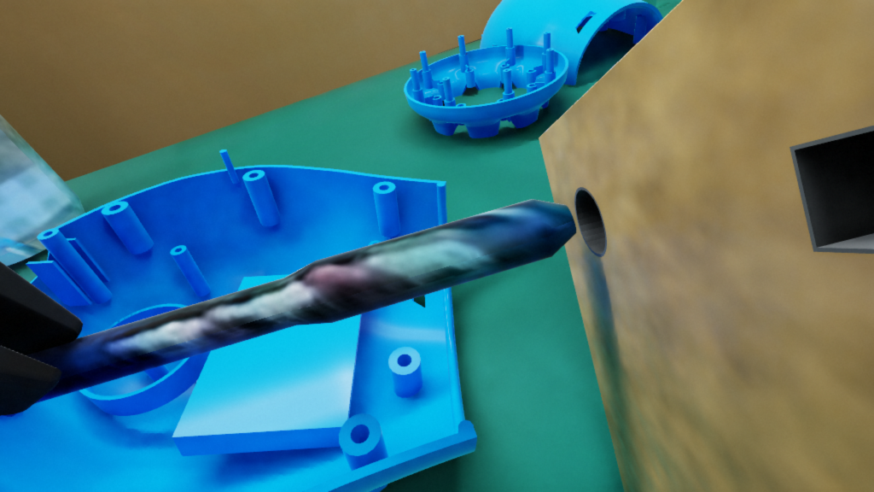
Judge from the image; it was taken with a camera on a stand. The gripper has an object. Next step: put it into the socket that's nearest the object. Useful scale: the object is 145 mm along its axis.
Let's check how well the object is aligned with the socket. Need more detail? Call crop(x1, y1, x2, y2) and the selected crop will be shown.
crop(340, 40, 630, 330)
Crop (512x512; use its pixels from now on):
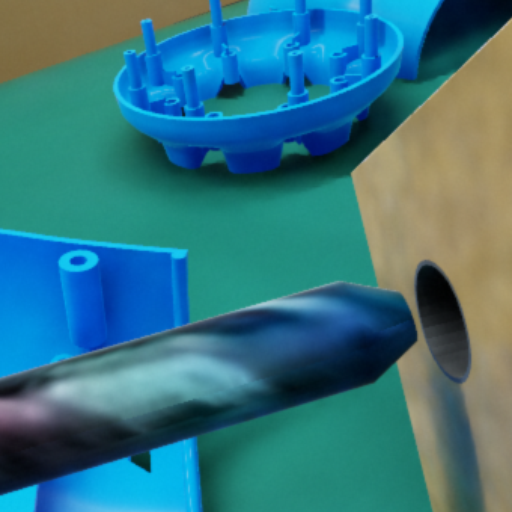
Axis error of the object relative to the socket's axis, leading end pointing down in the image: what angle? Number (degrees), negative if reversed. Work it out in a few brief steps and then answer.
Leading end at [407, 316]
30 mm back along its center line: [148, 393]
If it were straight, that would be at [144, 382]
The difference has a component of 11.6 px down in the image
At about 9.0 px/mm, that's 11.6 / 9.0 = 1.3 mm
Its back end leans asin(1.3 / 30) = 2° that way, so its leading end points up in the image
=> -2
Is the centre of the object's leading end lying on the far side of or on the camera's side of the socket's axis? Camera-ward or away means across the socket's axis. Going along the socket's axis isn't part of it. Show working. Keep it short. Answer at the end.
Leading end at [407, 316], socket at [440, 321]
Gap along the axis ≈ 3.2 mm
Pushed straight in, it lands at [435, 309]
Its miss has a component of 2.4 px away from the camera
Scale that way ≈ 3.52 px/mm
Offset = 2.4 / 3.52 = 0.7 mm
=> Far side
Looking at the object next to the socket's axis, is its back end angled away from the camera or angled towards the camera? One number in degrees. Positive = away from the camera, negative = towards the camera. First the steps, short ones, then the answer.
If it were straight, the object would be seen about 71° from end-on
It's seen about 74° from end-on
Its back end leans 74 - 71 = 3° away from the camera, so its leading end points towards the camera
=> 3
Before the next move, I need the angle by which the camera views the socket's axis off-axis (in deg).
69°
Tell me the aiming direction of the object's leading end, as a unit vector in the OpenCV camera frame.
[0.96, -0.28, -0.05]
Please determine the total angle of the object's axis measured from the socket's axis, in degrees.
4°
